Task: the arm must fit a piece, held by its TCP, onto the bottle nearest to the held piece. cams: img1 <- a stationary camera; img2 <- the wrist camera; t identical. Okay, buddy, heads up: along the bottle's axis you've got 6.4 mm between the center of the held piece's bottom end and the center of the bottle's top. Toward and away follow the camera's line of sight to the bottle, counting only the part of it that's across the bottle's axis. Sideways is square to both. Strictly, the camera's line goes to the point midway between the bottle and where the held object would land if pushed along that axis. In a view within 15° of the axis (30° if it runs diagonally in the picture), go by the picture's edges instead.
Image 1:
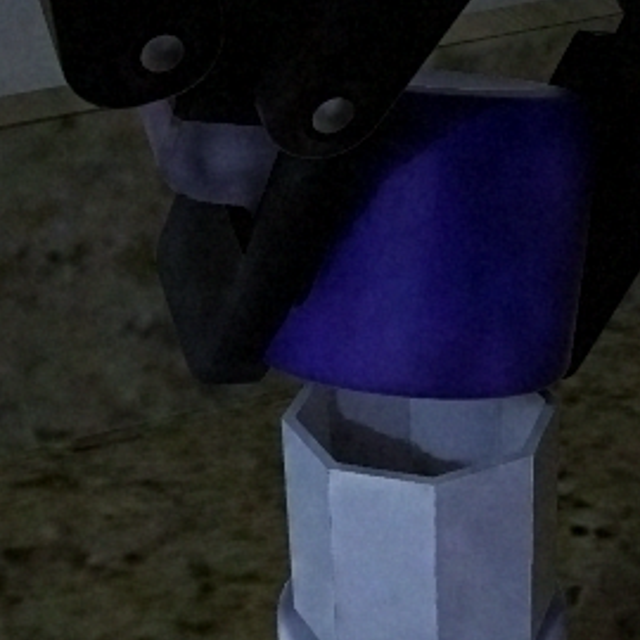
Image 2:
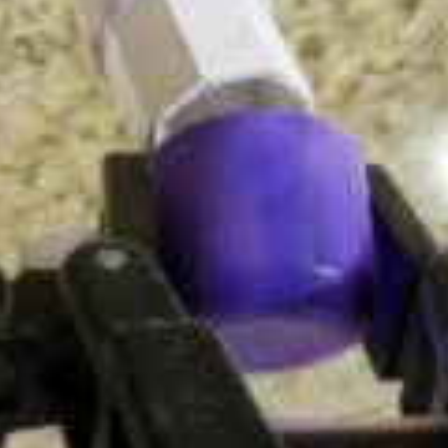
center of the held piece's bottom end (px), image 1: (404, 362)
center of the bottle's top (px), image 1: (419, 408)
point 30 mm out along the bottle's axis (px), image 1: (414, 165)
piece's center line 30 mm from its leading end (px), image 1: (428, 92)
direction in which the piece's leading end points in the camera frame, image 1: [-0.07, 0.97, 0.24]
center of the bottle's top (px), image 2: (230, 138)
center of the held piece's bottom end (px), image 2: (251, 165)
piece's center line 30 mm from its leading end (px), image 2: (264, 337)
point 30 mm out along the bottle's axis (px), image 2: (293, 280)
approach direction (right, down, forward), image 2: [-0.22, -0.66, 0.72]
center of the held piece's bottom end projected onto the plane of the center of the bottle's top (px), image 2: (239, 137)
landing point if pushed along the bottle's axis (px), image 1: (406, 411)
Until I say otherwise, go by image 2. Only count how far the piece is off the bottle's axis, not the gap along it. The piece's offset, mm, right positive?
1.4 mm
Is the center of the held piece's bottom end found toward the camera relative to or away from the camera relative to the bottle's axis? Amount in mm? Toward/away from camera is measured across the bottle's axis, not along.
away, 0.8 mm
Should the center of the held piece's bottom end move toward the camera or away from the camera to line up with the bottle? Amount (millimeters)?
toward, 0.8 mm
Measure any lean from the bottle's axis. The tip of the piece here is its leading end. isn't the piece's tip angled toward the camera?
yes
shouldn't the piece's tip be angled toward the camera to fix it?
no
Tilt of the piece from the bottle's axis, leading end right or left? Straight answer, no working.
right
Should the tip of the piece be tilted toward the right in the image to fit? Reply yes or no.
no
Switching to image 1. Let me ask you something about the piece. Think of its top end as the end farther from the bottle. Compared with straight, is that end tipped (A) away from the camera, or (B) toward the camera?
A
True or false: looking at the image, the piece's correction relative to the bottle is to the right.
True
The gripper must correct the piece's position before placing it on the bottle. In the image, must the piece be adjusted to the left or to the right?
To the right
